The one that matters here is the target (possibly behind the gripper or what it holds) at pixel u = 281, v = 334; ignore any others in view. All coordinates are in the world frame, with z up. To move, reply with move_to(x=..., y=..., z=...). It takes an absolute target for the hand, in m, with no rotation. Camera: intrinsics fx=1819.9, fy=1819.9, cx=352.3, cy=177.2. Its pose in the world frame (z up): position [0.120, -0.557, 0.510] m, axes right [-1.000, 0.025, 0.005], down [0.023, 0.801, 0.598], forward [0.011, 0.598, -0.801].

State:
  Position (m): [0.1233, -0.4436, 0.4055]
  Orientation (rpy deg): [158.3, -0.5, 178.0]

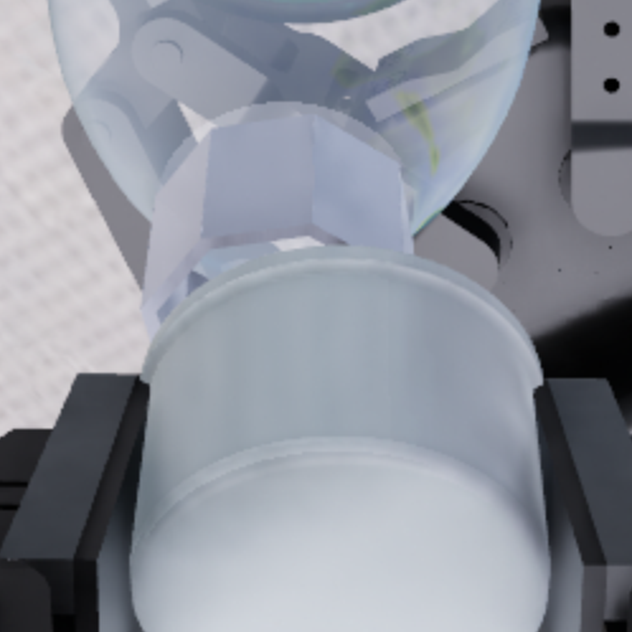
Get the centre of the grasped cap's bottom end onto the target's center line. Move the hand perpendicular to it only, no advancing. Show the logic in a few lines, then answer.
Now at [0.1233, -0.4436, 0.4055]
Move by [0.0060, 0.0089, 0.0000]
x: 0.1233 + 0.0060 = 0.1293
y: -0.4436 + 0.0089 = -0.4347
z: 0.4055 + 0.0000 = 0.4055
Answer: move_to(x=0.1293, y=-0.4347, z=0.4055)
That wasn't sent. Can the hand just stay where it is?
move_to(x=0.1233, y=-0.4436, z=0.4055)
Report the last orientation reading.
[158.3, -0.5, 178.0]
